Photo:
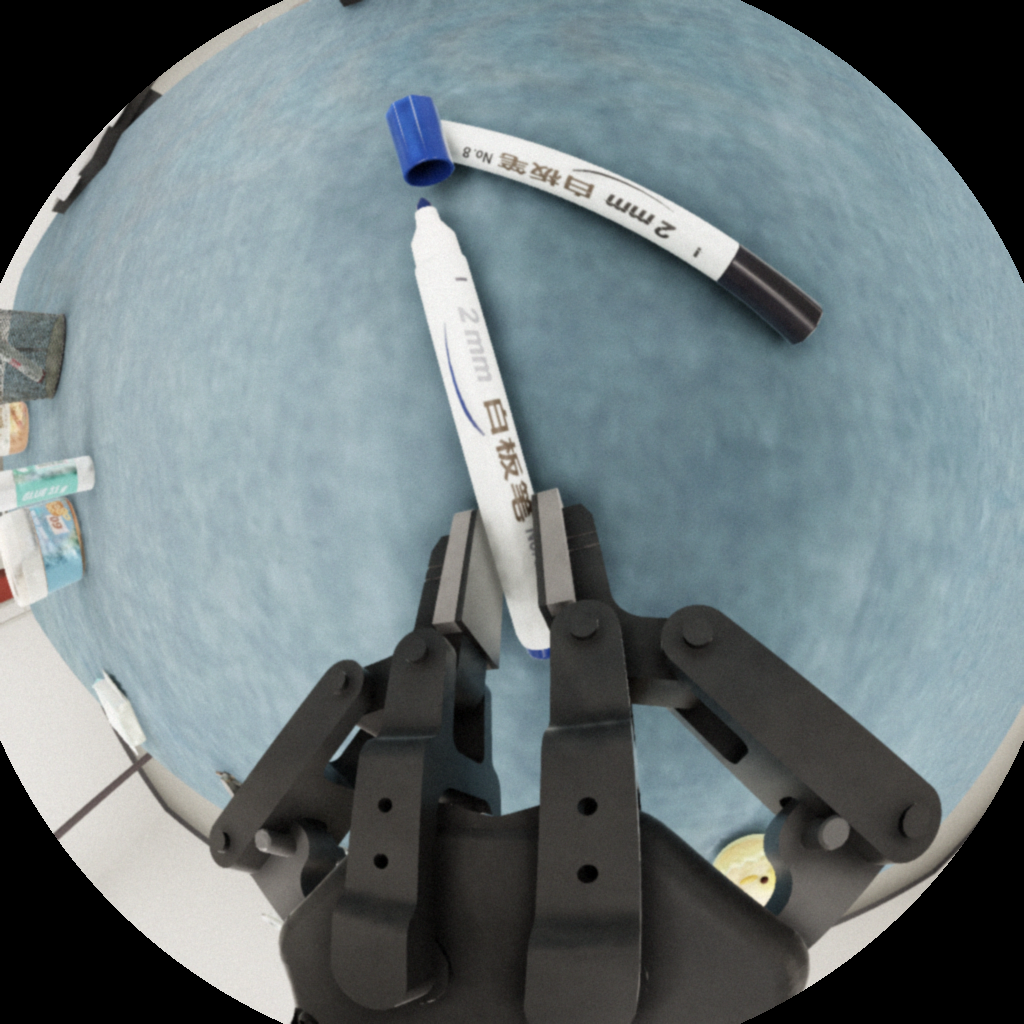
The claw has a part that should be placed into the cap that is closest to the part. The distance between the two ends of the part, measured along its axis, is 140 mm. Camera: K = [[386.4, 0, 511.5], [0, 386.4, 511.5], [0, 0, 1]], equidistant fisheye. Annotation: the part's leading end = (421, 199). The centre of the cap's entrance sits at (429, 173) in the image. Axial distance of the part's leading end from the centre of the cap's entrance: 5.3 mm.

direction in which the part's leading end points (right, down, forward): [-0.27, -0.95, -0.16]

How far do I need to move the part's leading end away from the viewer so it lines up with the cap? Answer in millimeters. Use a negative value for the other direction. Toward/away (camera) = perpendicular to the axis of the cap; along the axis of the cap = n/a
-5.8
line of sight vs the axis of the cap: 54°
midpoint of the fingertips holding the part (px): (516, 543)
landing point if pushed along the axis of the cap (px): (418, 186)
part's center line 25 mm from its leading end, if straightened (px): (440, 266)

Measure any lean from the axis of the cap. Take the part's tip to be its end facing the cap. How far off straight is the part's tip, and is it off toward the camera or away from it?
6°, away from the camera
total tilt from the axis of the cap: 6°
